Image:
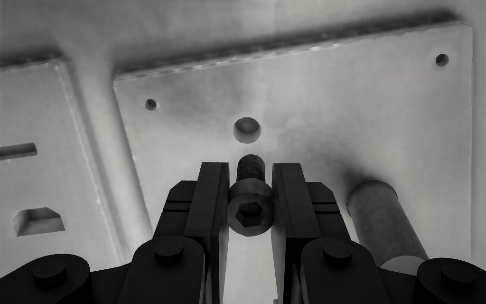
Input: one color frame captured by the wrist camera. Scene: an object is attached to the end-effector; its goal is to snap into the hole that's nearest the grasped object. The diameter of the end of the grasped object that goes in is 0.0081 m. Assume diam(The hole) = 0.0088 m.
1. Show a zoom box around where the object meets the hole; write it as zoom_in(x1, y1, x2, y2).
zoom_in(170, 70, 310, 210)
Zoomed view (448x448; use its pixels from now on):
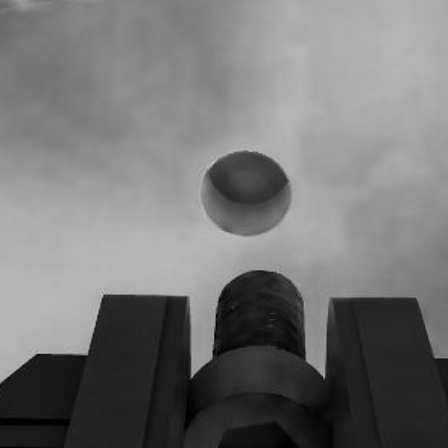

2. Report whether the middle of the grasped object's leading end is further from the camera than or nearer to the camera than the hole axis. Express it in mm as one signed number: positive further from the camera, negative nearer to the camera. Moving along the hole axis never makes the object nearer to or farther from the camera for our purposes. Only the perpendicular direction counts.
6.1

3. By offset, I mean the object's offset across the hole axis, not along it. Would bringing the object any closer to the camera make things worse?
No

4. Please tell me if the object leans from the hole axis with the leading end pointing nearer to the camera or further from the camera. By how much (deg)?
1° nearer

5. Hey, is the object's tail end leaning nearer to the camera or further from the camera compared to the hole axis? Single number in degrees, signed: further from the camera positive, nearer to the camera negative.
1

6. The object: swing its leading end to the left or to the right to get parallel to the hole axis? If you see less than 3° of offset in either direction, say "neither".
neither

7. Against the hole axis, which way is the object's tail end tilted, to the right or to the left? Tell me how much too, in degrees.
1° right

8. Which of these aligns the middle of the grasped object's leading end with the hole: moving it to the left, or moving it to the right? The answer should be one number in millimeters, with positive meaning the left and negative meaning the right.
2.5

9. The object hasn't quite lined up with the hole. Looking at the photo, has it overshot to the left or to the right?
It has overshot to the right.

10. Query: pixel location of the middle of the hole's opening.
[245, 194]

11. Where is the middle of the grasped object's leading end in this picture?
[260, 308]

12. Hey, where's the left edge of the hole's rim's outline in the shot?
[201, 189]

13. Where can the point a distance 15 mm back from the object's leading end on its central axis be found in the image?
[258, 383]

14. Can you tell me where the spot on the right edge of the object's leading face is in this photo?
[303, 312]

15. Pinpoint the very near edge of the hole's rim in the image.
[249, 152]

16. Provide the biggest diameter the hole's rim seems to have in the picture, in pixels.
88

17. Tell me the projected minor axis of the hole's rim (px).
83

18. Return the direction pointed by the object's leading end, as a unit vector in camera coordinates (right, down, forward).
[0.02, -0.39, 0.92]

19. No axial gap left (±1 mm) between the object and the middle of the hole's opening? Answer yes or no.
no

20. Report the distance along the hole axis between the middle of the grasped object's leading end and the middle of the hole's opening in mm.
14.2 mm

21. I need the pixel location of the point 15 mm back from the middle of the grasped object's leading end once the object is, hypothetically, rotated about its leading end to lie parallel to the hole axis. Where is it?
[254, 380]

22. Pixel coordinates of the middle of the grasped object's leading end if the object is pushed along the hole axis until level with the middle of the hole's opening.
[264, 252]
